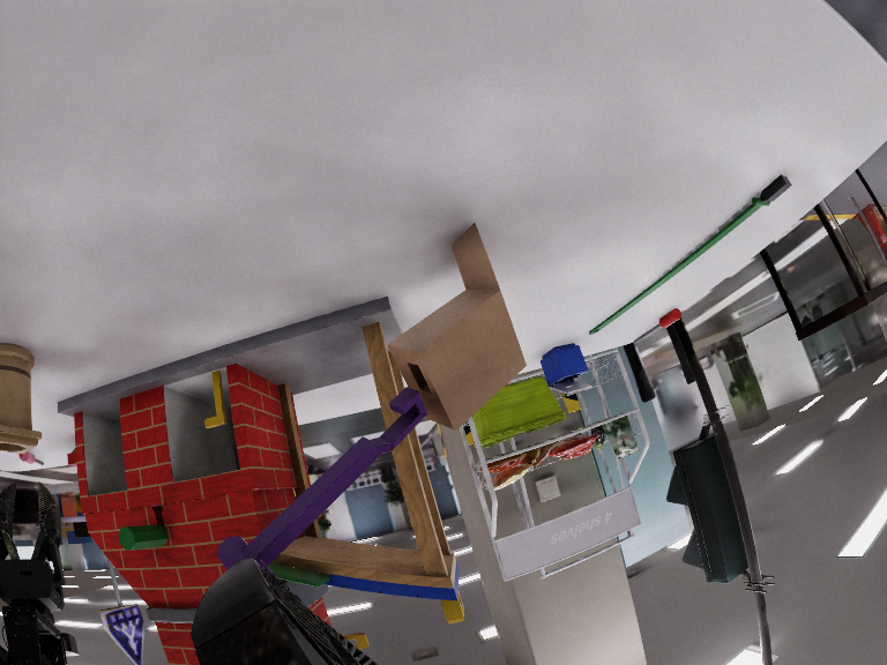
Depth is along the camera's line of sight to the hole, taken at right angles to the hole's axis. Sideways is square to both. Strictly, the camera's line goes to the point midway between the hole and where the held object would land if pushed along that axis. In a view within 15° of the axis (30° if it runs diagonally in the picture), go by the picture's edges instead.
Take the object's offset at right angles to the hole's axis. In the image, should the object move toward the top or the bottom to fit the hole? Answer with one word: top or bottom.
top

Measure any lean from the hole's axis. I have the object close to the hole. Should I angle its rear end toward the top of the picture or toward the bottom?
Top

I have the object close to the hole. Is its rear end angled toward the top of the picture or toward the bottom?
Bottom

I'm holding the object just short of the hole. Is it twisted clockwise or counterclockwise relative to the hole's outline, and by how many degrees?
Clockwise, 11 degrees.

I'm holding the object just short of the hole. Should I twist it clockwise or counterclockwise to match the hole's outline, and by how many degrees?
Counterclockwise, 11 degrees.

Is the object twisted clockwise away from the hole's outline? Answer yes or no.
Yes

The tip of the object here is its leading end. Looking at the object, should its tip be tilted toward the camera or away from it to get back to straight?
toward

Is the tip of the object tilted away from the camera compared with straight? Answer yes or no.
yes
